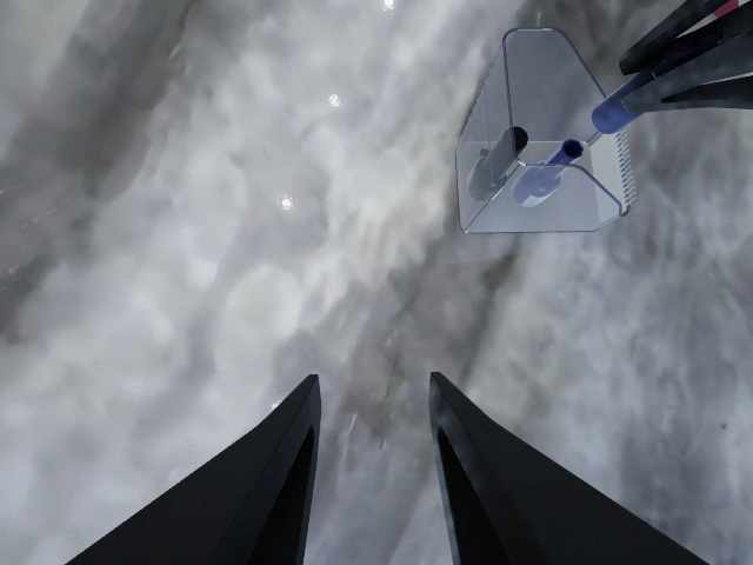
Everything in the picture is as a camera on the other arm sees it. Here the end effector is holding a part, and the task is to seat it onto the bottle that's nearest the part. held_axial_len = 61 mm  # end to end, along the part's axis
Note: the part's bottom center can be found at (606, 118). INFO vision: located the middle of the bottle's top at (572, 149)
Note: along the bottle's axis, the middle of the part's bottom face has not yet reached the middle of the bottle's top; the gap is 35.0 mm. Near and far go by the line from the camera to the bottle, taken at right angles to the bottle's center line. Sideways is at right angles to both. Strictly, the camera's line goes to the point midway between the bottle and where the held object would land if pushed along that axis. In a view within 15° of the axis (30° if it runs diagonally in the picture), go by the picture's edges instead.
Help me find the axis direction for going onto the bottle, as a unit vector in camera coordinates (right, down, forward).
[-0.02, 0.17, 0.99]
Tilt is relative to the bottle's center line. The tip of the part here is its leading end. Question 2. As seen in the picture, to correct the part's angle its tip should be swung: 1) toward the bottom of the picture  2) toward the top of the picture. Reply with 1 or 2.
1
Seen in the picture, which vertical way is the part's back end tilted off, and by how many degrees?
Down, 6.5°
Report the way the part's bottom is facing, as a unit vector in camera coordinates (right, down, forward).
[-0.11, 0.10, 0.99]
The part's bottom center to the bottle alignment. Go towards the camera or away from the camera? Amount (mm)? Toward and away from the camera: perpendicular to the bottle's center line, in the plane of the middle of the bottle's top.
Towards, 1.3 mm
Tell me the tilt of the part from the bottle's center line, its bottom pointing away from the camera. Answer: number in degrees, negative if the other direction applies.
-1.5
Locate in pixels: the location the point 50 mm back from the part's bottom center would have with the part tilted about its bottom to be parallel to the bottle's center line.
(674, 53)
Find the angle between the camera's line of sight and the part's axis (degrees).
46.9 degrees
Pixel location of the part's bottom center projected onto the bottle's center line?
(604, 118)
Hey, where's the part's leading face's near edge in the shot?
(596, 128)
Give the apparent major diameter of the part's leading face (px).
33 px
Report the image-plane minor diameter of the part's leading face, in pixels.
29 px
